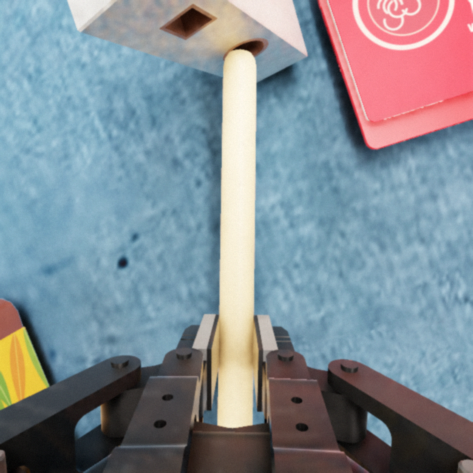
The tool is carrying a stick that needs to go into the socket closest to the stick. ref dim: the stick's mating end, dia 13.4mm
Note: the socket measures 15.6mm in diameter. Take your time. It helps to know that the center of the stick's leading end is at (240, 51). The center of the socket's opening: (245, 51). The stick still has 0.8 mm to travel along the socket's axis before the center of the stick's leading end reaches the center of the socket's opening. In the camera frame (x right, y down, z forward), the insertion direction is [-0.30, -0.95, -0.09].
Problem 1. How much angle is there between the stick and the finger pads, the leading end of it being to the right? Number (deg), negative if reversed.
0

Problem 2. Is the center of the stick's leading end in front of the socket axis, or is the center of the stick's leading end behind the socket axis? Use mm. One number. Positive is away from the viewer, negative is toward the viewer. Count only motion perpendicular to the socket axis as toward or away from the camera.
-4.2

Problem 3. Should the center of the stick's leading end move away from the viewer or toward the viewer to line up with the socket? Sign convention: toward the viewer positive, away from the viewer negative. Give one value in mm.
-4.2

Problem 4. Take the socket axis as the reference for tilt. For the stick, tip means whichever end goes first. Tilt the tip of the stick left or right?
Left

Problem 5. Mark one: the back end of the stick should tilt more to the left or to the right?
right

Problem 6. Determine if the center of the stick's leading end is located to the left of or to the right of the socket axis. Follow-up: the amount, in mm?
Left, 2.2 mm

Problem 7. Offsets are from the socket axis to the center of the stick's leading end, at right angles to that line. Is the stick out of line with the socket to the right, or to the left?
left

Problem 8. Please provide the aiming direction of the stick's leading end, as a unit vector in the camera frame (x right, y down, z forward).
[0.01, -0.99, -0.11]

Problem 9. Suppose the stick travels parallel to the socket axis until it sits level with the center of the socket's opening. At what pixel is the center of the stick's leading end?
(239, 49)

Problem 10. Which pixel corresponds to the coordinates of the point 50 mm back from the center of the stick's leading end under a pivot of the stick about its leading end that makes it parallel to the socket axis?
(276, 173)
